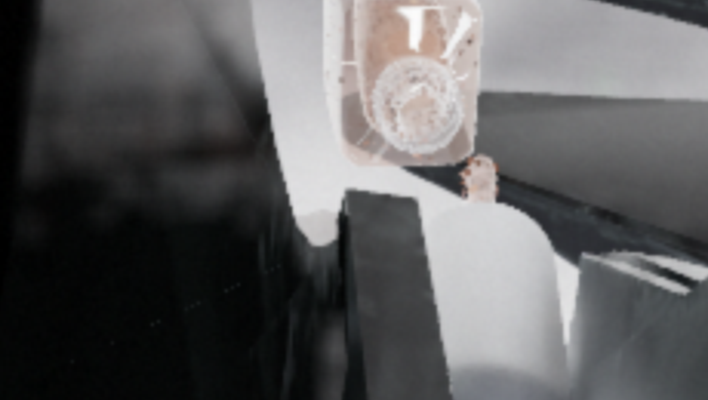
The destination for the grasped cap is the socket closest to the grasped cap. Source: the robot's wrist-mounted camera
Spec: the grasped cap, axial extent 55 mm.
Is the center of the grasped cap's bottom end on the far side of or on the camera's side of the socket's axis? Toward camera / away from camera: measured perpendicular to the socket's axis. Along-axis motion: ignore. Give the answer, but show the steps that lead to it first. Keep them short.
Leading end at x=479, y=168, socket at x=422, y=118
Gap along the axis ≈ 21.3 mm
Pushed straight in, it lands at x=453, y=99
Its miss has a component of 7.9 px towards the camera
Scale that way ≈ 6.89 px/mm
Offset = 7.9 / 6.89 = 1.1 mm
Answer: camera's side
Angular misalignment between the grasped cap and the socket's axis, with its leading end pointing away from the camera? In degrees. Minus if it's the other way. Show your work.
Leading end at x=479, y=168
30 mm back along its center line: x=480, y=296
If it were straight, that would be at x=530, y=302
The difference has a component of 20.3 px towards the camera
At about 8.87 px/mm, that's 20.3 / 8.87 = 2.3 mm
Its tail end leans asin(2.3 / 30) = 4° that way, so its leading end points away from the camera
Answer: +4
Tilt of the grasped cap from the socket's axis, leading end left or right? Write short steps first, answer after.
Leading end at x=479, y=168
30 mm back along its center line: x=480, y=296
If it were straight, that would be at x=530, y=302
The difference has a component of 45.4 px left
At about 10.47 px/mm, that's 45.4 / 10.47 = 4.3 mm
Its tail end leans asin(4.3 / 30) = 8° that way, so its leading end points right
Answer: right
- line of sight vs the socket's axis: 24 deg
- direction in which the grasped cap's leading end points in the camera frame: [-0.04, -0.32, 0.95]
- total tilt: 9 deg
